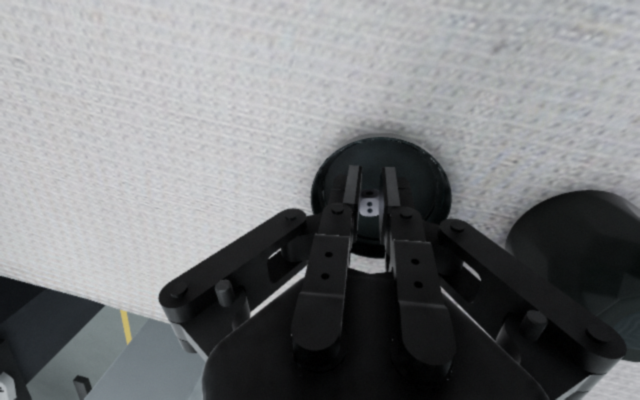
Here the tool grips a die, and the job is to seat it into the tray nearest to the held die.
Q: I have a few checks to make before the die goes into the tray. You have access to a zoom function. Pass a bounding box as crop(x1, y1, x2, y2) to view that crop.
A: crop(230, 70, 490, 330)
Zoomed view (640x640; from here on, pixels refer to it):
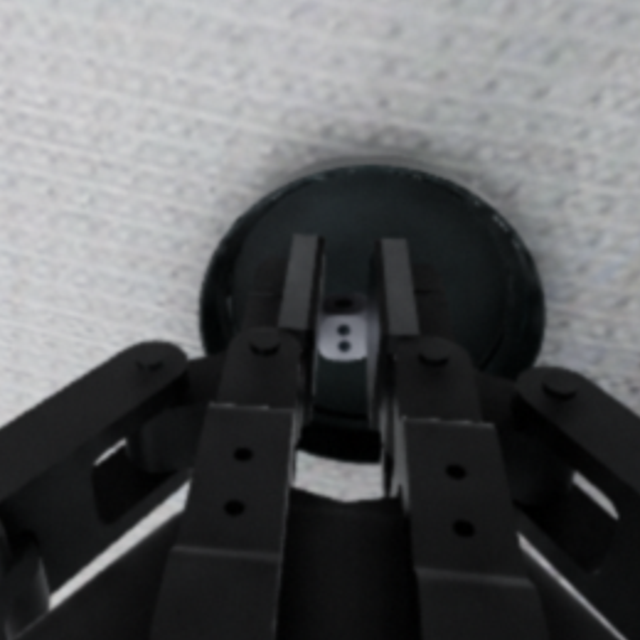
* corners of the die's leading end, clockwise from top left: (318, 292), (369, 291), (370, 334), (321, 335)
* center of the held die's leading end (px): (345, 313)
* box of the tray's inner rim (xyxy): [204, 171, 539, 461]
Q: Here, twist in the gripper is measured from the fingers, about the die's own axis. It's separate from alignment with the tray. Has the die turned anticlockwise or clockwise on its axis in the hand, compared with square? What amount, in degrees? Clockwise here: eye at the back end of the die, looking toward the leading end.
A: anticlockwise, 6°
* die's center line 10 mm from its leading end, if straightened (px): (343, 335)
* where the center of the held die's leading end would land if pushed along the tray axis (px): (345, 306)
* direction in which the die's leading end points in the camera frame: [0.15, -0.48, 0.86]
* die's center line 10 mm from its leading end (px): (344, 335)
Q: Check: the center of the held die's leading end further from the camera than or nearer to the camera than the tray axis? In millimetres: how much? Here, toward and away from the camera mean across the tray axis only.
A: nearer, 6.4 mm
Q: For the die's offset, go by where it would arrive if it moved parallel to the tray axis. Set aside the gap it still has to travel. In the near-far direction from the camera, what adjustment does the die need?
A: Move it farther from the camera.
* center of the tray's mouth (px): (364, 331)
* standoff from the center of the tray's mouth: 3.6 mm
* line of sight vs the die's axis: 28°
